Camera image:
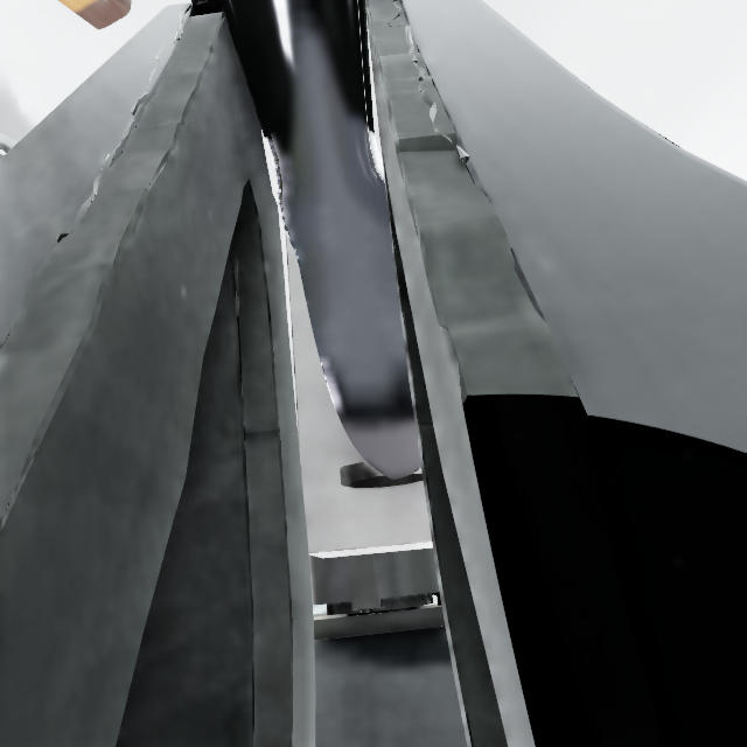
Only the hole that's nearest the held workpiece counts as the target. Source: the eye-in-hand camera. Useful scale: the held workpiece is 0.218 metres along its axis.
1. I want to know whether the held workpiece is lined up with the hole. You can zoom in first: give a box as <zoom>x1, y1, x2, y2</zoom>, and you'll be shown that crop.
<zoom>280, 340, 490, 550</zoom>
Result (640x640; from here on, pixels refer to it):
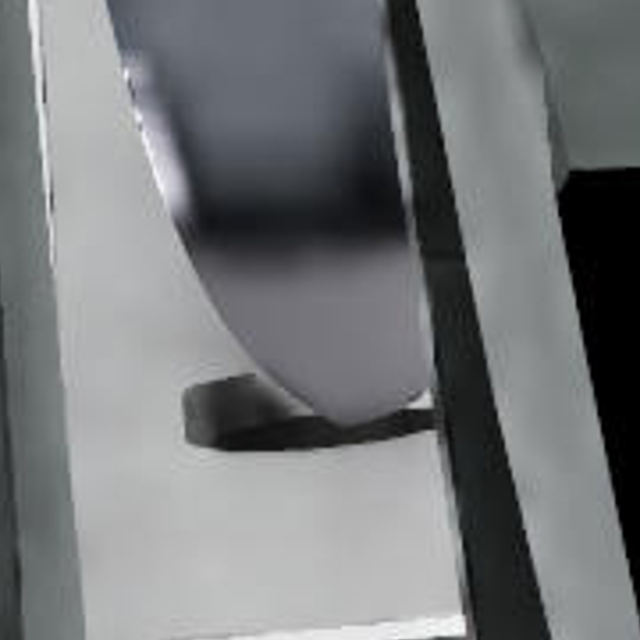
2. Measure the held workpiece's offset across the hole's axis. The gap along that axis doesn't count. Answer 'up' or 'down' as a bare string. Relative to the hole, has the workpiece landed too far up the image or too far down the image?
down
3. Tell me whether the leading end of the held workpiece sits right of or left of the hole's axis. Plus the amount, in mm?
2.5 mm right
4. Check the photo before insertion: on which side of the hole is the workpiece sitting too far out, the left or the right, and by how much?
The right, 2.5 mm
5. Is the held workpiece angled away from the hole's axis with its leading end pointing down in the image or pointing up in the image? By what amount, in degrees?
8° down
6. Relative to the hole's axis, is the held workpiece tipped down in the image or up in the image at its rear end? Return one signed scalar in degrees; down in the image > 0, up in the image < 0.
-8
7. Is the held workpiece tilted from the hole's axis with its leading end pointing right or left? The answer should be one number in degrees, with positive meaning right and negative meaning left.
1
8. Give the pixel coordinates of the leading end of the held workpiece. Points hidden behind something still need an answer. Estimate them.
(360, 419)
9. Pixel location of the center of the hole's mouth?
(326, 404)
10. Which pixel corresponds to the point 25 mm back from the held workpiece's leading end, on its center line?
(344, 315)
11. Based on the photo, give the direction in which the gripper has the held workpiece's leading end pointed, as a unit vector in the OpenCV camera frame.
[0.07, 0.39, 0.92]
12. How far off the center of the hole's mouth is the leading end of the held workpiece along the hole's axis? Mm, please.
Can't tell exactly when looking along the axis: roughly 0 to 13 mm. A side view would settle it.
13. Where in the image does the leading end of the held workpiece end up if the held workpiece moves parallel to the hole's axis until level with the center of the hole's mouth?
(360, 419)
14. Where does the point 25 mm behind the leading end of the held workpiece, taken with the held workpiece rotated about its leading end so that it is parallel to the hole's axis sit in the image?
(349, 366)
